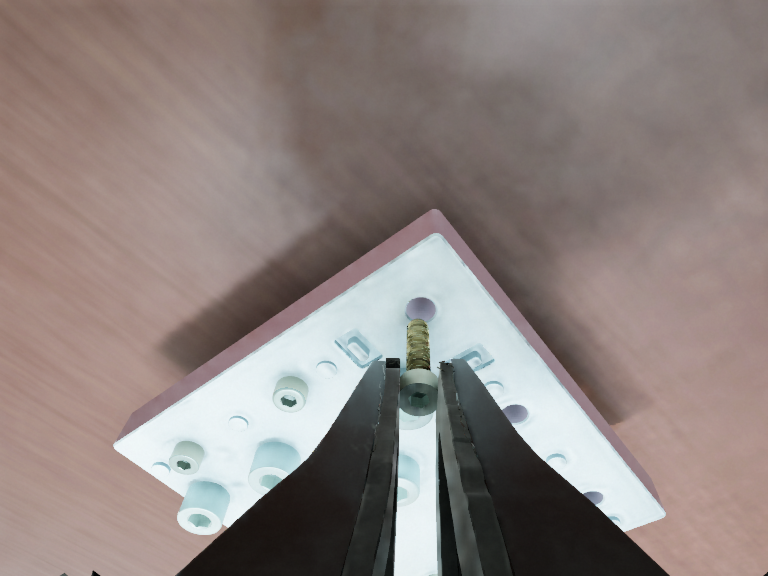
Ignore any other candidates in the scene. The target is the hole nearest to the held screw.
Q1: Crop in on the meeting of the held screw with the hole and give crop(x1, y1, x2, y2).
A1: crop(330, 280, 480, 430)
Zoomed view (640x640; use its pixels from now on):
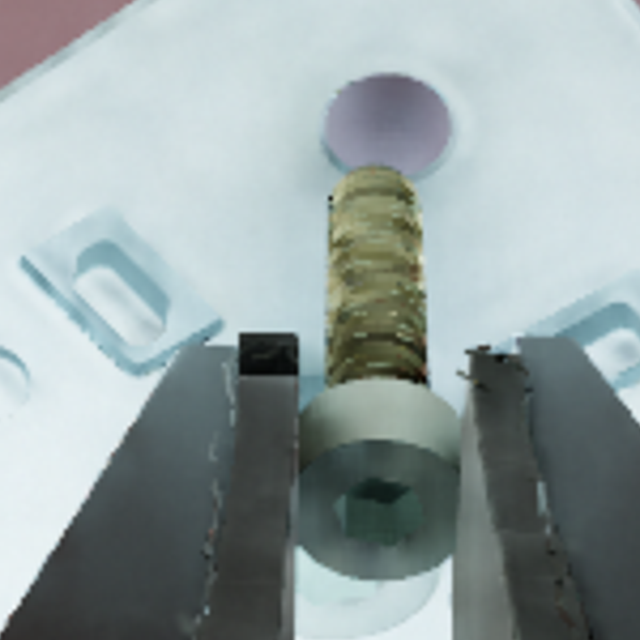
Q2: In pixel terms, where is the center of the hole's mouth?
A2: [388, 130]
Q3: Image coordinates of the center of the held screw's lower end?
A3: [373, 191]
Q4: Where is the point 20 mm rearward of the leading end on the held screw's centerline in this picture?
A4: [377, 444]
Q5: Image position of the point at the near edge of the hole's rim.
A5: [388, 77]
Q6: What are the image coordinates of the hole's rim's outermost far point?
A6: [388, 181]
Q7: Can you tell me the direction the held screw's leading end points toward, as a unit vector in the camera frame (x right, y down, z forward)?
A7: [0.04, -0.51, 0.86]
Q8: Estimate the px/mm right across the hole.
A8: 19.4
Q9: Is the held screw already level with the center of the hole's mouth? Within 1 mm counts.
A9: Yes
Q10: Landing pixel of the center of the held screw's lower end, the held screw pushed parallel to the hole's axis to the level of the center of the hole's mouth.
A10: [373, 183]
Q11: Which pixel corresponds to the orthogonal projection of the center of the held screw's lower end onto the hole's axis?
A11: [388, 138]
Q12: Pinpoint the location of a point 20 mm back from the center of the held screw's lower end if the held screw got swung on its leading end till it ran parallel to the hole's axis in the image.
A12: [373, 458]
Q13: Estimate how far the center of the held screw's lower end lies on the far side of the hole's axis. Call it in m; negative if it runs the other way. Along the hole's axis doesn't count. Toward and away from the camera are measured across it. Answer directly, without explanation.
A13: 0.0034
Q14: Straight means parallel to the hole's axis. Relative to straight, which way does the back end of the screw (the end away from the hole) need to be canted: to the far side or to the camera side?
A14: Far side
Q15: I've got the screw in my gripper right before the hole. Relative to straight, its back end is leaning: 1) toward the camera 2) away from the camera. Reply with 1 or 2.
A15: 1
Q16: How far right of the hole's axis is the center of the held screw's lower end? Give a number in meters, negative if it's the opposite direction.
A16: -0.0008
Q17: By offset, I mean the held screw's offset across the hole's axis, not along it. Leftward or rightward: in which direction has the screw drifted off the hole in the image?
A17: Leftward
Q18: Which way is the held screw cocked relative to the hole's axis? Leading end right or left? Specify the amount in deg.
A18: Left, 1 degree
